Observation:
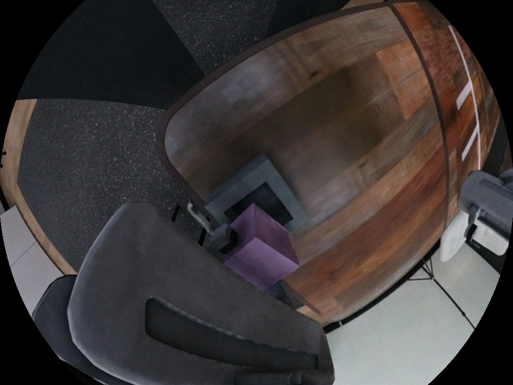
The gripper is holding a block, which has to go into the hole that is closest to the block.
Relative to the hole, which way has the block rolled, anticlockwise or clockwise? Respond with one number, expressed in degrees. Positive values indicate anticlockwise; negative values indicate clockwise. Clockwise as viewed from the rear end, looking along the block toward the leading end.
11
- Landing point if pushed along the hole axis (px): (253, 230)
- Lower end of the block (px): (254, 233)
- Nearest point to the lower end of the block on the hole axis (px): (260, 218)

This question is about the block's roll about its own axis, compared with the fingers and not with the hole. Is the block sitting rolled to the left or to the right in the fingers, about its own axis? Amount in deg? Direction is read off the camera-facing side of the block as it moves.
Left, 8 degrees

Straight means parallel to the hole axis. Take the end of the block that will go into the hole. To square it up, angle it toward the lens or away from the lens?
Away from the lens

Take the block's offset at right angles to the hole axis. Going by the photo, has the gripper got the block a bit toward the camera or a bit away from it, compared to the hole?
A bit away from the camera, 15.4 mm.

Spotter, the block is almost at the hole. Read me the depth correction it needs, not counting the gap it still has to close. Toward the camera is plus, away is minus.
+15.4 mm
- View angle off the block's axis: 38 degrees
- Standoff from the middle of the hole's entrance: 4.7 mm
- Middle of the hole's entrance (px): (259, 216)
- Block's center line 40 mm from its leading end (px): (256, 262)
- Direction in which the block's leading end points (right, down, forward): [-0.05, -0.42, 0.91]

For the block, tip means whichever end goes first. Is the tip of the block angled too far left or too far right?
Too far right

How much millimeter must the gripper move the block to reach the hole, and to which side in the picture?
8.3 mm to the right

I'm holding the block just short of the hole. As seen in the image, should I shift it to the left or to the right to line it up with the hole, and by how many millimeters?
To the right, 8.3 mm
